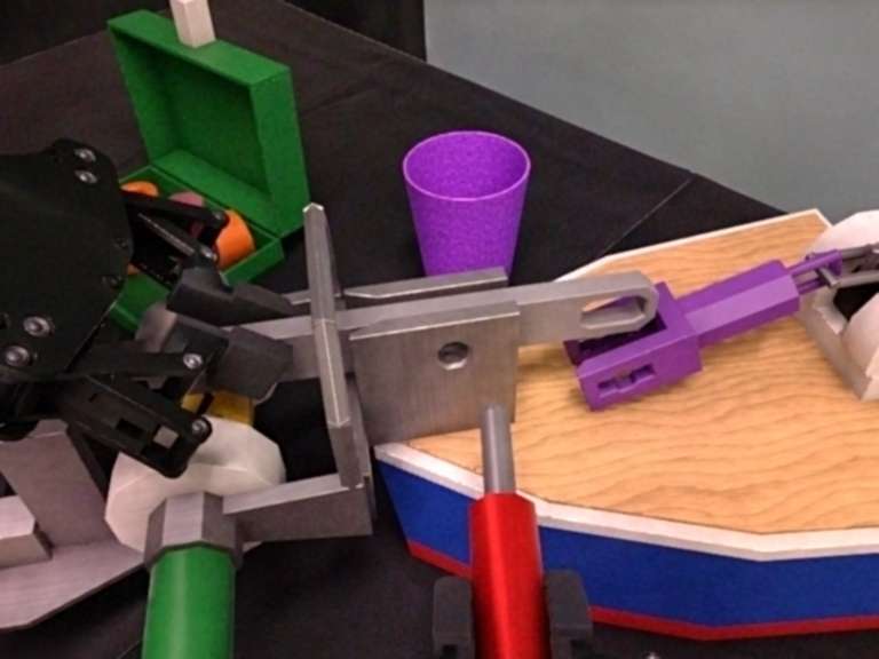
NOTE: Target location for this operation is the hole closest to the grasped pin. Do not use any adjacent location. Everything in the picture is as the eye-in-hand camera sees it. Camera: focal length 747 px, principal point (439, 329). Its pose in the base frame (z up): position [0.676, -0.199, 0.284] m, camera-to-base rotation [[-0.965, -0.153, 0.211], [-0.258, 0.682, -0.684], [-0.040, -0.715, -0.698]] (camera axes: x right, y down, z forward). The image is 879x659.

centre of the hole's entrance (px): (454, 355)
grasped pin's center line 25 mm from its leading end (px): (499, 481)
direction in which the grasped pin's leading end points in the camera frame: [-0.01, -0.71, 0.70]
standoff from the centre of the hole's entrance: 22.7 mm
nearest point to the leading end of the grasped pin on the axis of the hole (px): (468, 413)
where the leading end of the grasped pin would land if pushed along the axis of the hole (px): (476, 346)

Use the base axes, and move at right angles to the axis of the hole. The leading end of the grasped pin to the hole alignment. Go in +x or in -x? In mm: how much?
6.3 mm +x

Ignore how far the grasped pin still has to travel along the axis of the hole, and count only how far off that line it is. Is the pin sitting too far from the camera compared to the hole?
No

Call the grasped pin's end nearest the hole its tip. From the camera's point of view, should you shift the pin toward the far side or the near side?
The far side

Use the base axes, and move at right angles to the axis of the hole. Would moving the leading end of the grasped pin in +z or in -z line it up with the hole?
-z

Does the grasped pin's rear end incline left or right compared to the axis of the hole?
left

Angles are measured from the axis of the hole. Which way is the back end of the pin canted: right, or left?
It's canted left.

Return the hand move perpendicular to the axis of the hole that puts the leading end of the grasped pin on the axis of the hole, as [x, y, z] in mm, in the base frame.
[6.3, 2.9, -2.3]

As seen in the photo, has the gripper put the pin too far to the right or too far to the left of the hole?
It has put it too far to the right.

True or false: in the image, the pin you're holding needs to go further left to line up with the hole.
True

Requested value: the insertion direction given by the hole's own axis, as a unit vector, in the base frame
[0.42, -0.91, 0.01]
